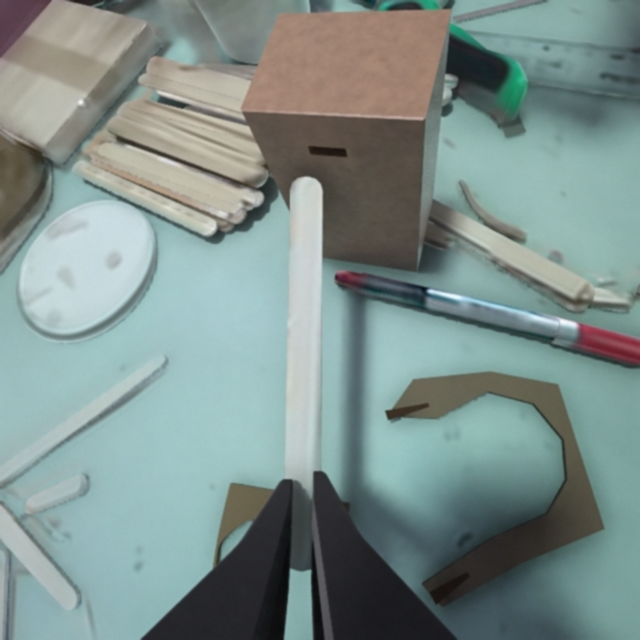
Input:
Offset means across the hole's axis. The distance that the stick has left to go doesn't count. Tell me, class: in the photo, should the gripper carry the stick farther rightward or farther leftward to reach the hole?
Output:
It should carry it farther rightward.
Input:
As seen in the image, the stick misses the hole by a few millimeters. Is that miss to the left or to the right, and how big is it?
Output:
To the left, 4 mm
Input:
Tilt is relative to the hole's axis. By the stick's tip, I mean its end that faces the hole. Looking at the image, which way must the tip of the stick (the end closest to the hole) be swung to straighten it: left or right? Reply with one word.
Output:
right
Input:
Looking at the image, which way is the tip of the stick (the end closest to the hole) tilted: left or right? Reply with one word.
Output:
left
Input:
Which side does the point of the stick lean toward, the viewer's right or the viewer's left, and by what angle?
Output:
The viewer's left, 16°
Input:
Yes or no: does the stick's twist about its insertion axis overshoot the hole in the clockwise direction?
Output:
Yes
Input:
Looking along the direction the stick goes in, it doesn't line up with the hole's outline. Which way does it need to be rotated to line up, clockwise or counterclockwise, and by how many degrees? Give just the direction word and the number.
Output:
counterclockwise 14
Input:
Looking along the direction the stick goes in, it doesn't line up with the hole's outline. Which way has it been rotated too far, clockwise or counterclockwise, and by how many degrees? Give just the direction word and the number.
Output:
clockwise 14
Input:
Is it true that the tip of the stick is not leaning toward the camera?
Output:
No
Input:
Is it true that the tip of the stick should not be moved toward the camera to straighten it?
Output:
Yes
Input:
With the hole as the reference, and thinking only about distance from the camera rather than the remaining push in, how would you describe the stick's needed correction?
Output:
Closer to the camera
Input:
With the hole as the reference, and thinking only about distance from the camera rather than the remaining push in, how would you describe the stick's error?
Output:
Further from the camera than the target
